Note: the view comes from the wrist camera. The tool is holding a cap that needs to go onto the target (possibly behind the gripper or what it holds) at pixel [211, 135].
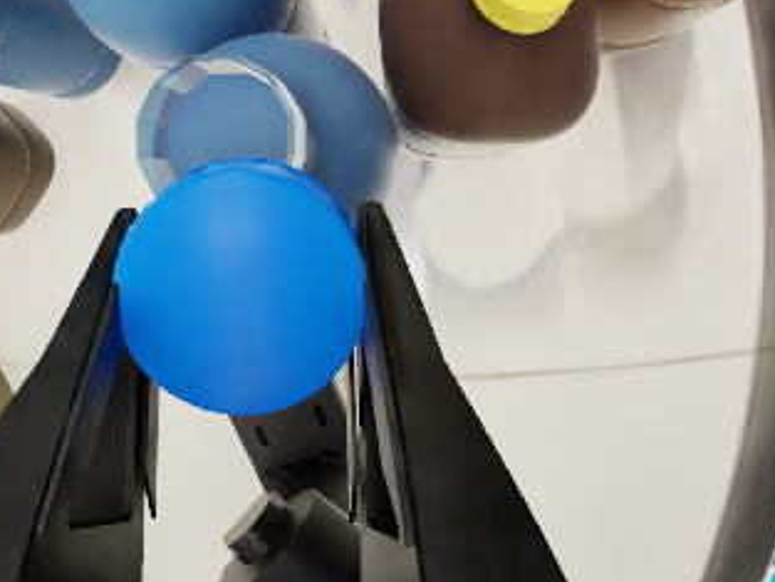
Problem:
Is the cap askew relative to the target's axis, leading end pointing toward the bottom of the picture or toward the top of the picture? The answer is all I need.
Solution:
Up
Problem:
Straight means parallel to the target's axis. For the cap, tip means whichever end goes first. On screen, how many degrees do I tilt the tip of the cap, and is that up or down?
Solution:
5°, down
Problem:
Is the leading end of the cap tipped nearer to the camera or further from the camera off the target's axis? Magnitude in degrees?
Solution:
Further, 10 degrees
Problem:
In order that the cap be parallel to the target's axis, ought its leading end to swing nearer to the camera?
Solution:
Yes
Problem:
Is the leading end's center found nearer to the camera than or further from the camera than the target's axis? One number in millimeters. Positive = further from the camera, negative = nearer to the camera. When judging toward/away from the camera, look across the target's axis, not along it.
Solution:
-8.5
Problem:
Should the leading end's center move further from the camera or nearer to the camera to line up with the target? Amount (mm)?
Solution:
Further, 8.5 mm
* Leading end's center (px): [246, 273]
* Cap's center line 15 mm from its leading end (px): [239, 294]
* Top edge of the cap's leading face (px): [235, 157]
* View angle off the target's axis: 19 degrees
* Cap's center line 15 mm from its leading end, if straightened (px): [223, 286]
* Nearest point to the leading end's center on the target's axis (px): [190, 130]
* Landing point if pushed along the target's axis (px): [261, 264]
